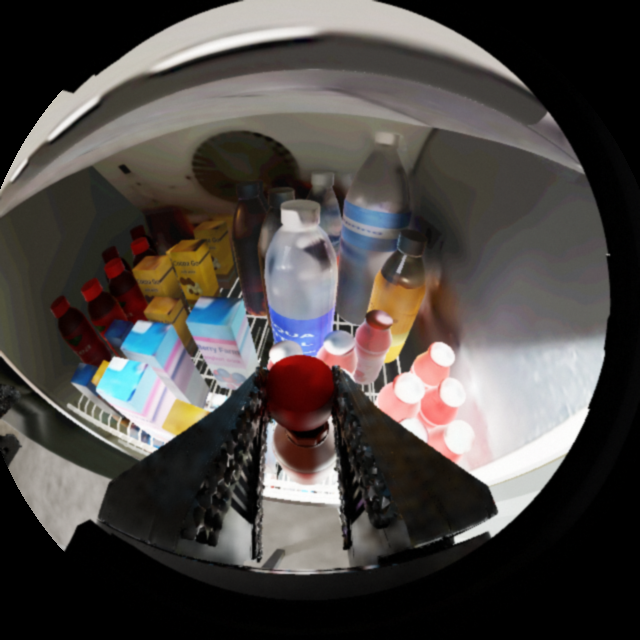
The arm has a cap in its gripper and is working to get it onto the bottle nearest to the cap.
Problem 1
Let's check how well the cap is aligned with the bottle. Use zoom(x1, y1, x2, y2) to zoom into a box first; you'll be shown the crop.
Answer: zoom(240, 340, 350, 450)
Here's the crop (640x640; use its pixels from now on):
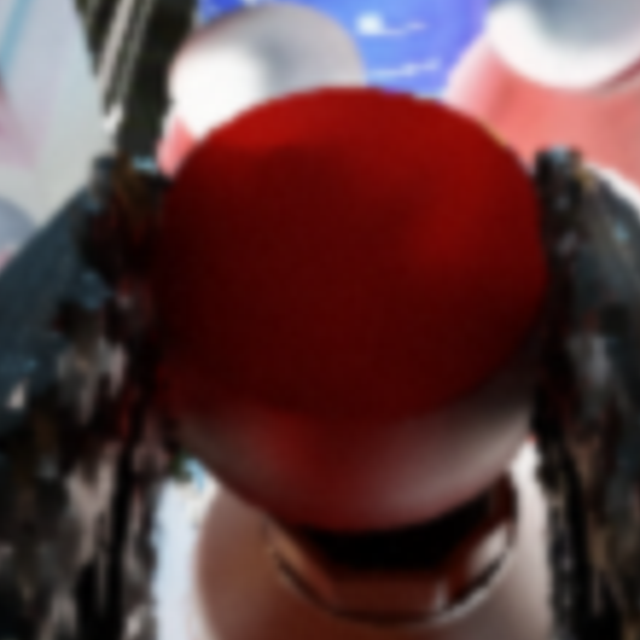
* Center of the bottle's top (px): (386, 464)
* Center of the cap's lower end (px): (354, 349)
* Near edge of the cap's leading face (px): (362, 531)
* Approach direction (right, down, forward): [-0.04, 0.71, 0.71]
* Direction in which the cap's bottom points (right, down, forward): [-0.04, 0.75, 0.66]
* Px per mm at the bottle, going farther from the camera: 9.7
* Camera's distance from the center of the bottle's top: 13.4 cm
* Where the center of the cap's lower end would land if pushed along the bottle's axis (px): (362, 467)
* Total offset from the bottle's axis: 2.2 mm
